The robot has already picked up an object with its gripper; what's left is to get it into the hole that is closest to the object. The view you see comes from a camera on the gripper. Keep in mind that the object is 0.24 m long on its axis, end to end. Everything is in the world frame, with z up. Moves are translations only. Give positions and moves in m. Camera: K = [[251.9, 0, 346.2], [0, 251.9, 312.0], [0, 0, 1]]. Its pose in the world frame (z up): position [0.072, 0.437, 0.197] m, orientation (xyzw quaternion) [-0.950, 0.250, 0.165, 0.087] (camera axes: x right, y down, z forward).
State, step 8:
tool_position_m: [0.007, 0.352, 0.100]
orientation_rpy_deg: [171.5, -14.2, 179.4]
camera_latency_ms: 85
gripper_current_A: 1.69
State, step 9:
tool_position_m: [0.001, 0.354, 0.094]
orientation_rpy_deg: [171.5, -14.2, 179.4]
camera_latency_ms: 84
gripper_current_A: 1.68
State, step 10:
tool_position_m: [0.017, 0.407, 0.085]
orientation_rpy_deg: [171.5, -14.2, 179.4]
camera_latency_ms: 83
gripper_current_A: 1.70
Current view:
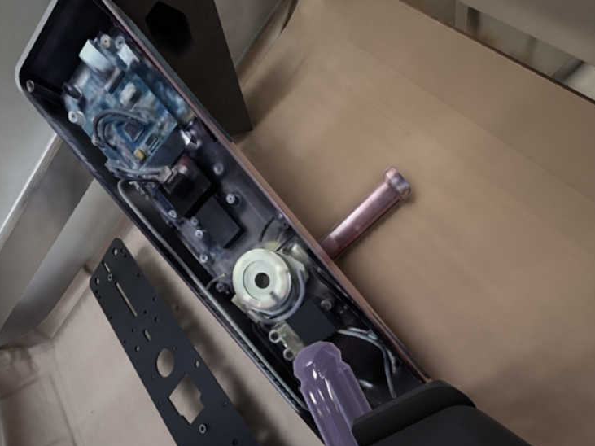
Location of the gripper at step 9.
[0.001, 0.354, 0.094]
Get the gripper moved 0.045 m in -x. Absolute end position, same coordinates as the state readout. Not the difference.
[-0.028, 0.407, 0.085]
